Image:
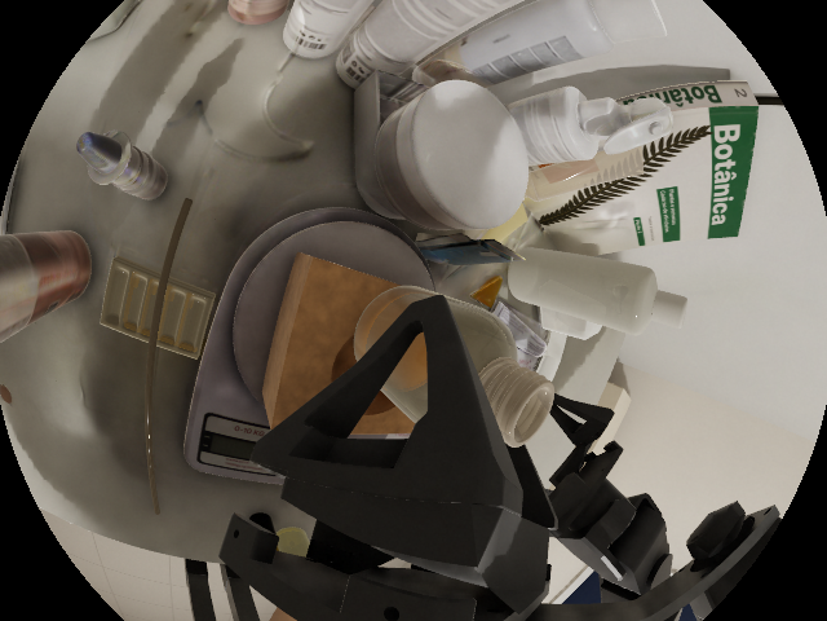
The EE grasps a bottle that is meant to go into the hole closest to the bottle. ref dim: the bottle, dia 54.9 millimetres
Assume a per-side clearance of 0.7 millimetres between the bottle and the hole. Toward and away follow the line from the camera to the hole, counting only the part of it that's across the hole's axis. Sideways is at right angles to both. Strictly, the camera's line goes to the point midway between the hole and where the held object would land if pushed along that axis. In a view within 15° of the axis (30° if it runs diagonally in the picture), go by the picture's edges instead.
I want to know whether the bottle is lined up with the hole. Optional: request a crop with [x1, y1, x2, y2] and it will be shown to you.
[290, 200, 600, 510]
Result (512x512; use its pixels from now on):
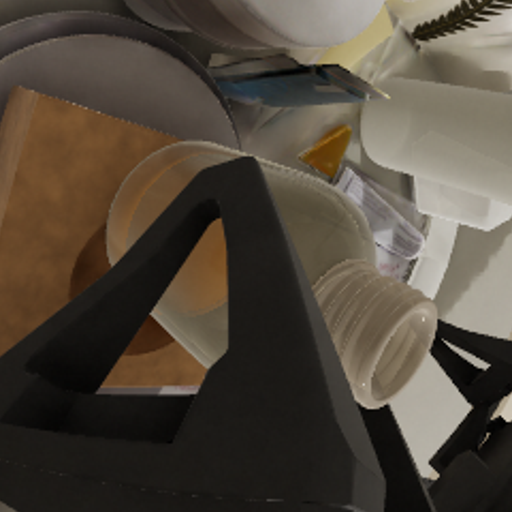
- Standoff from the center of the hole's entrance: 0.3 cm
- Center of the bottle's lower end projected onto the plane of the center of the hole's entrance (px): x=177, y=220
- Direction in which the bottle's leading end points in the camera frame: [-0.55, -0.25, 0.80]
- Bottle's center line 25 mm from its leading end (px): x=226, y=250
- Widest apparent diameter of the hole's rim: 168 px
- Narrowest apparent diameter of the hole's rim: 135 px
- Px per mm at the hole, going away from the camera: 2.4
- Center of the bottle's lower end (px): x=181, y=222
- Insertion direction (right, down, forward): [-0.54, -0.24, 0.81]
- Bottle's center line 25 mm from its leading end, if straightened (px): x=225, y=250
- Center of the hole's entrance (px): x=150, y=283
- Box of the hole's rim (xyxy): [69, 201, 220, 355]
